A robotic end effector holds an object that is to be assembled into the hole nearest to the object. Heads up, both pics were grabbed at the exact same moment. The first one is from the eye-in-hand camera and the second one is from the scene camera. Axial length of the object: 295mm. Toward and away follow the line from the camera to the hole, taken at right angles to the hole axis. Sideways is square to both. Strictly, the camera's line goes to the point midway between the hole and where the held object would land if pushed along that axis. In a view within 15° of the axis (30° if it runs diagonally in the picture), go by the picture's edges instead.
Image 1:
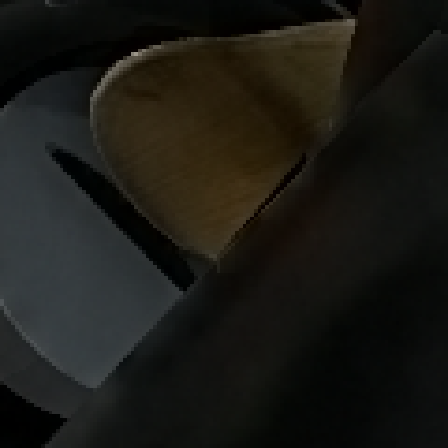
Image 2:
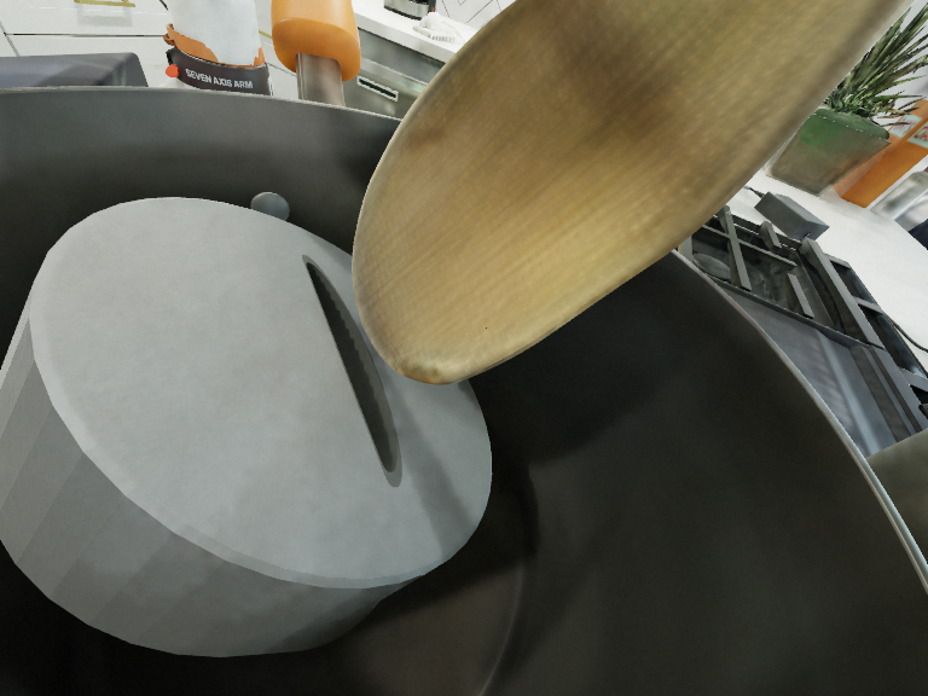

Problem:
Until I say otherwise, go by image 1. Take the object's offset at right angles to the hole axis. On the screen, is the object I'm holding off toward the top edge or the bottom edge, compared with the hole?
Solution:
top

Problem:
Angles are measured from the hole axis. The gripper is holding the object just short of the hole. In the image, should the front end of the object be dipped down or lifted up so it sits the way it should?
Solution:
down
